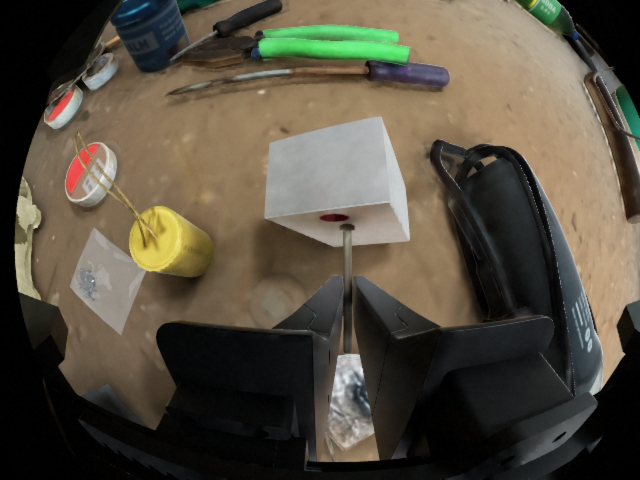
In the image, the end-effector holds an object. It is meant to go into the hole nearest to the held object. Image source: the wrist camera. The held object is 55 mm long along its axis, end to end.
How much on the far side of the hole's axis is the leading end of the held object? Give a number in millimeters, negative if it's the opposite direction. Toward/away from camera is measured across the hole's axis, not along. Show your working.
Leading end at [347, 224], hole at [334, 217]
Gap along the axis ≈ 1.8 mm
Pushed straight in, it lands at [346, 220]
Its miss has a component of 2.8 px further from the camera
Scale that way ≈ 0.62 px/mm
Offset = 2.8 / 0.62 = 4.5 mm
Answer: 4.5
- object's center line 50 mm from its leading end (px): [347, 341]
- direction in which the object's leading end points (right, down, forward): [0.00, -0.98, 0.18]
